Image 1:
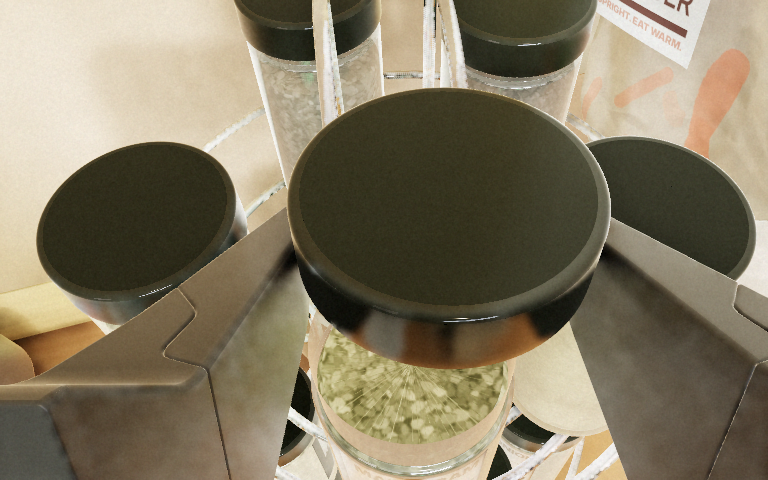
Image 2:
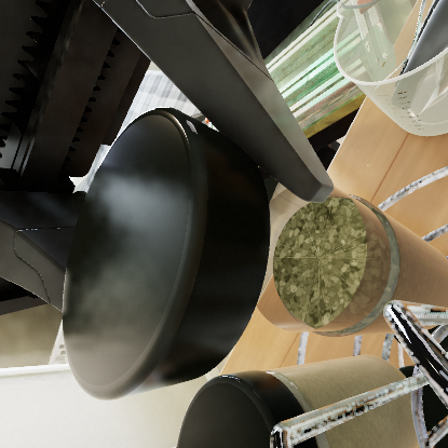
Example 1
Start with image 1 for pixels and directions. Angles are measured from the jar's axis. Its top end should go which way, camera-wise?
Toward the camera.
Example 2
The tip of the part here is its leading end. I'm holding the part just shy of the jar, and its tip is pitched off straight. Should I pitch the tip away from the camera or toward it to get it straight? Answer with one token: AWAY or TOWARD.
AWAY
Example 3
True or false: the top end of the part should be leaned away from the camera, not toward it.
False
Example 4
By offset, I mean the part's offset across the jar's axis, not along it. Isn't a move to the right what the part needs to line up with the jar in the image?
No
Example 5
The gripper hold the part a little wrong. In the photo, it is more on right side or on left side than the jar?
Right side
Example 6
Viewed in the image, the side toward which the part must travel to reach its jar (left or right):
Left
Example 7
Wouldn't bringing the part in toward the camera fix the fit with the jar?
Yes
